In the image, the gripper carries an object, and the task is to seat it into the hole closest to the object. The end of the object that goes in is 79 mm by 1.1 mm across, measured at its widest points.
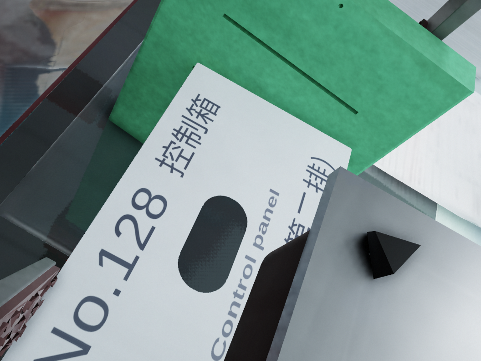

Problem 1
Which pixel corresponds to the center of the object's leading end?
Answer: (275, 106)
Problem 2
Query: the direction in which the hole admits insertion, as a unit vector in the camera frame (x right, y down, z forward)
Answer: [0.40, -0.64, 0.66]
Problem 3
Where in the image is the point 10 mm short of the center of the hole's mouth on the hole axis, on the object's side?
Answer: (284, 76)
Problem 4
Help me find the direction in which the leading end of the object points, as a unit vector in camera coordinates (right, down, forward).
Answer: [0.35, -0.68, 0.64]
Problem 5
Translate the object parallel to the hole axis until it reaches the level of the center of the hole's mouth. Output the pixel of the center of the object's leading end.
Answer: (294, 72)
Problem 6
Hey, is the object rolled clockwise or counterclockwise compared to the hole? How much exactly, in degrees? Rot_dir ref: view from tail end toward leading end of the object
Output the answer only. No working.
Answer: 5 degrees counterclockwise
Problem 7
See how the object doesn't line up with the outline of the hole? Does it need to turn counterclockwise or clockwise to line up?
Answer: clockwise
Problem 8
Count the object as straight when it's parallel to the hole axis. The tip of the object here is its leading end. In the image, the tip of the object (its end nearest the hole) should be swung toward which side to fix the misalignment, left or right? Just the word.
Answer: right
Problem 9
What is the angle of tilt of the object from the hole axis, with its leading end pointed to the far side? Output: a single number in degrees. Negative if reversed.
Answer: -1
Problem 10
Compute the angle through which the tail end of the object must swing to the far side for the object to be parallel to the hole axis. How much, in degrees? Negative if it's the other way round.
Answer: -1
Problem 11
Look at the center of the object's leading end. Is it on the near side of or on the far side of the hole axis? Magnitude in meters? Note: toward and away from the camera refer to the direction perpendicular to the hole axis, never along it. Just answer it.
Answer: 0.003 m to the far side
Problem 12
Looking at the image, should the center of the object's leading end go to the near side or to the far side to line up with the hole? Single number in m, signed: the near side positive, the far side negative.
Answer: 0.003
